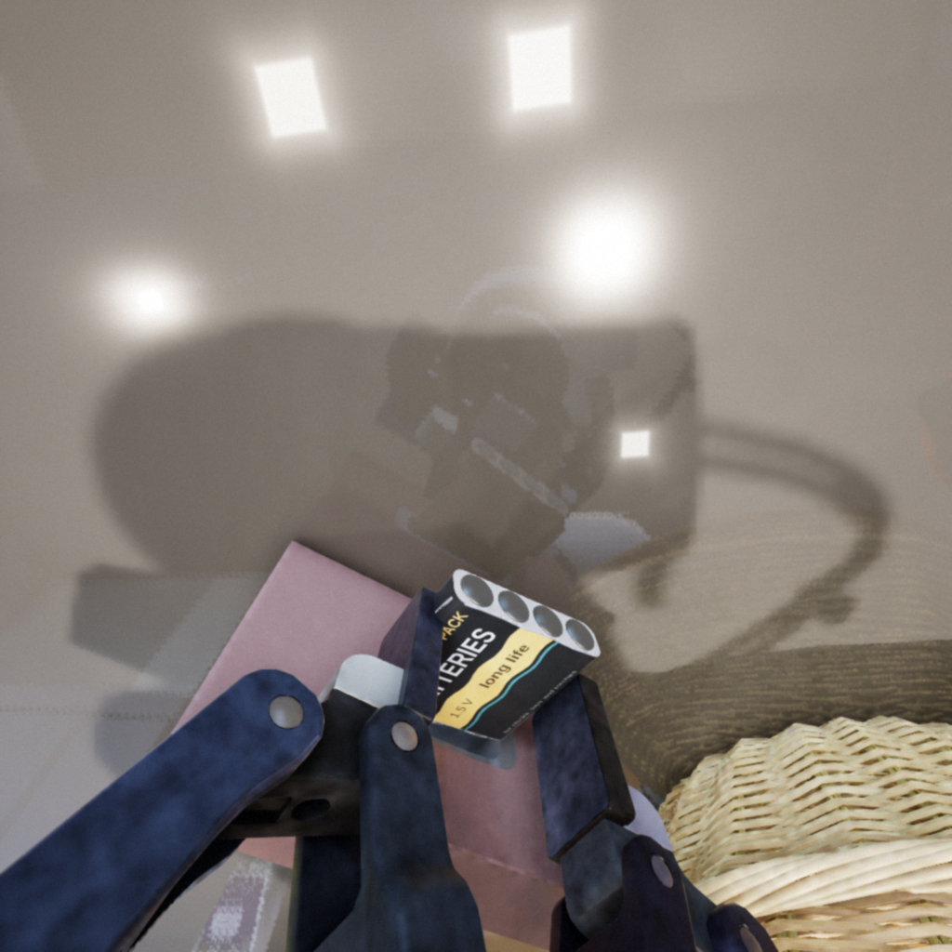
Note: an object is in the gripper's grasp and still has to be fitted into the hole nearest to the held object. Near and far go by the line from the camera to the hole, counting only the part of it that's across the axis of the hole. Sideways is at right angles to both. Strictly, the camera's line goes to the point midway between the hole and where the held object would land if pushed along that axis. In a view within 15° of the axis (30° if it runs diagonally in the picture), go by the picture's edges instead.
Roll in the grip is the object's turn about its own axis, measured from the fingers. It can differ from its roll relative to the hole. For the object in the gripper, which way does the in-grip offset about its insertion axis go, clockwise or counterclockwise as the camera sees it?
counterclockwise
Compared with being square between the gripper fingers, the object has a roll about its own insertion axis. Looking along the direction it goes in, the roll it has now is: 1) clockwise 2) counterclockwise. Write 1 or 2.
2
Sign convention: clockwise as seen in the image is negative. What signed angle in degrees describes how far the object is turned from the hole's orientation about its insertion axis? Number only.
8
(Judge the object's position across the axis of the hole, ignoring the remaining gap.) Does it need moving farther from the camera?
No.
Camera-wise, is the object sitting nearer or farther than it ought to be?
farther
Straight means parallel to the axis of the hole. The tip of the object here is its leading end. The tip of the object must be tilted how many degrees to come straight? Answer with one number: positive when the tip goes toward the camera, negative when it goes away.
-2°
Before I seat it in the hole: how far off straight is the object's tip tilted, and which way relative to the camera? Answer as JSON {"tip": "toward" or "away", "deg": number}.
{"tip": "toward", "deg": 2}
